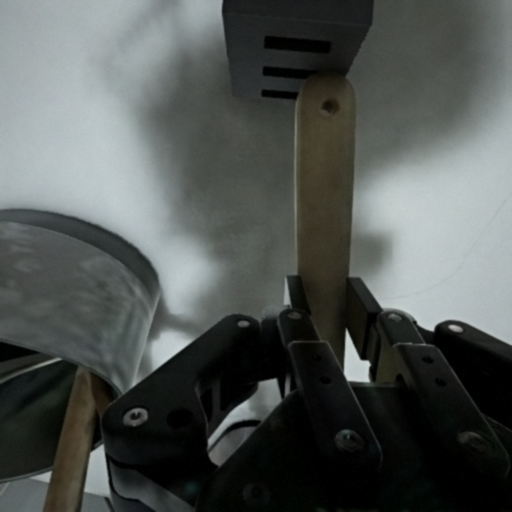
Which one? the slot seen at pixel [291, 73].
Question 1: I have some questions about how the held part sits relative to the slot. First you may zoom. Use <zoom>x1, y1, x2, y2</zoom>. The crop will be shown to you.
<zoom>190, 40, 440, 290</zoom>
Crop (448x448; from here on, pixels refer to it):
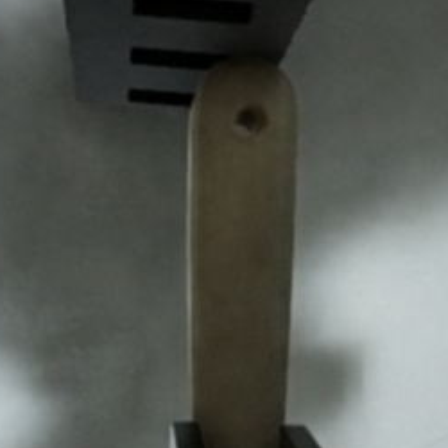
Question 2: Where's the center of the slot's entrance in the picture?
x=182, y=59
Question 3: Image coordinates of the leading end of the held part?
x=243, y=63
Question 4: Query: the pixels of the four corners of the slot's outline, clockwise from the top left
x=129, y=46, x=237, y=55, x=231, y=72, x=129, y=64
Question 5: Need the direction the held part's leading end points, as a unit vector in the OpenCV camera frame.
[0.03, -1.00, 0.05]
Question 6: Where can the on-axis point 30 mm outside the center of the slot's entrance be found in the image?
x=173, y=166
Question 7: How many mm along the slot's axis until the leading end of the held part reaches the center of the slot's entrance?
1 mm
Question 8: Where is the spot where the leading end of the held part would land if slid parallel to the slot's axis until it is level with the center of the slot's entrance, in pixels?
x=244, y=59
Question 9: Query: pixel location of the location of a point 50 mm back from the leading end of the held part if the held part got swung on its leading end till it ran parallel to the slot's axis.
x=229, y=243
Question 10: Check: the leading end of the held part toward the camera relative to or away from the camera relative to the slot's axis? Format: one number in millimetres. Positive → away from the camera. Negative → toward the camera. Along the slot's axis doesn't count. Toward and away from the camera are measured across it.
-1
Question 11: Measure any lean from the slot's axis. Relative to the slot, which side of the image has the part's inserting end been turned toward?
Left
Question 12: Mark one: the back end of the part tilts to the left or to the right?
right
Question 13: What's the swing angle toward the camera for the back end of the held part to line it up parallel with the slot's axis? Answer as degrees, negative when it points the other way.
-2
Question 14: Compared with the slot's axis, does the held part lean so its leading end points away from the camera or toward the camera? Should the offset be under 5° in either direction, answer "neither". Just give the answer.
neither
